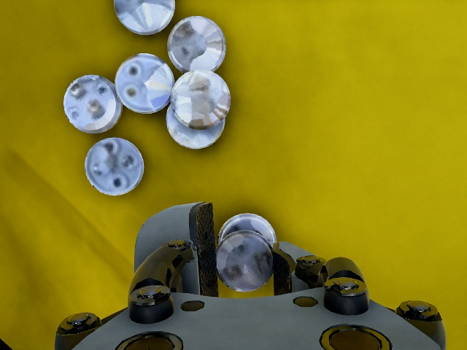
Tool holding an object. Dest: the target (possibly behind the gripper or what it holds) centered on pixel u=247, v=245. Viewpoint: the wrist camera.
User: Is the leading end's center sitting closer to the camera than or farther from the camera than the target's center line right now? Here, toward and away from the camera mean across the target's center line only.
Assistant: farther
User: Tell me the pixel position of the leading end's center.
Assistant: (244, 259)
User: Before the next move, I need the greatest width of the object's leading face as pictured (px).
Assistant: 60 px
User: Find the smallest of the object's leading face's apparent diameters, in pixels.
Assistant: 59 px
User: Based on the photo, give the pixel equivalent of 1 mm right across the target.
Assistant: 2.3
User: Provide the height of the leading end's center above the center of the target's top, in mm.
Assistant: 3.7 mm
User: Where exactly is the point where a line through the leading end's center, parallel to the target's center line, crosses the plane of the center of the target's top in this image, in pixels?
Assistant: (244, 257)
